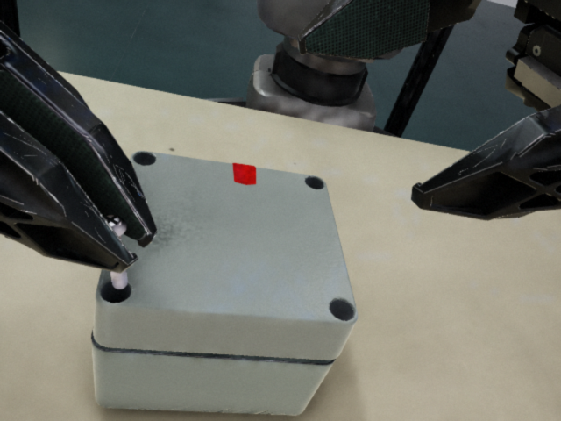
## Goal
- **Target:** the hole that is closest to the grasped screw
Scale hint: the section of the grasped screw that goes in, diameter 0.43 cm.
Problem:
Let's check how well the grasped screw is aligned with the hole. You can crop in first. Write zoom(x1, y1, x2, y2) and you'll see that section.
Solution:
zoom(70, 200, 200, 330)
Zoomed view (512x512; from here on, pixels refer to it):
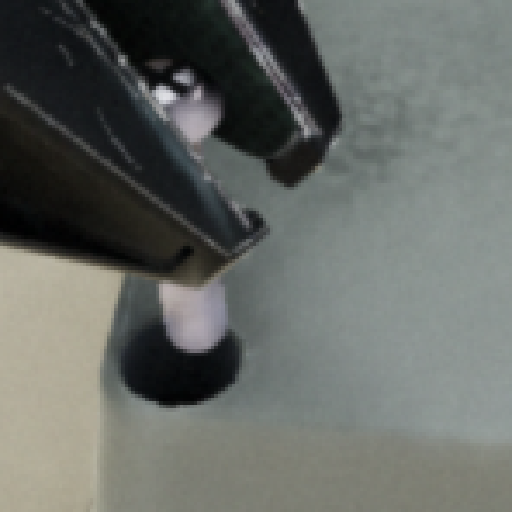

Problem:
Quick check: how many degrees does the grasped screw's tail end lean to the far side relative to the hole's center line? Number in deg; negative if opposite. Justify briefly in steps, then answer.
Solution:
If it were straight, the grasped screw would be seen about 39° from end-on
It's seen about 43° from end-on
Its tail end leans 43 - 39 = 4° to the far side, so its leading end points to the near side
Answer: 4

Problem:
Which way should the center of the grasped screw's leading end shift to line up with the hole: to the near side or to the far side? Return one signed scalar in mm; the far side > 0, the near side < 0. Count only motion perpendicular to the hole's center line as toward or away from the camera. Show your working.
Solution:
Leading end at (198, 335), hole at (181, 357)
Gap along the axis ≈ 0.7 mm
Pushed straight in, it lands at (198, 341)
Its miss has a component of 15.0 px to the far side
Scale that way ≈ 11.09 px/mm
Offset = 15.0 / 11.09 = 1.4 mm
Answer: -1.4
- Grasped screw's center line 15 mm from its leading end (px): (175, 181)
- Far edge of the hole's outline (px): (182, 312)
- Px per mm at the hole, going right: 14.9
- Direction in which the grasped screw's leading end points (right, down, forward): [-0.10, 0.78, 0.62]
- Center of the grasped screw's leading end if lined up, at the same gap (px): (181, 350)
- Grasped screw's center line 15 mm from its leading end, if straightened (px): (203, 192)
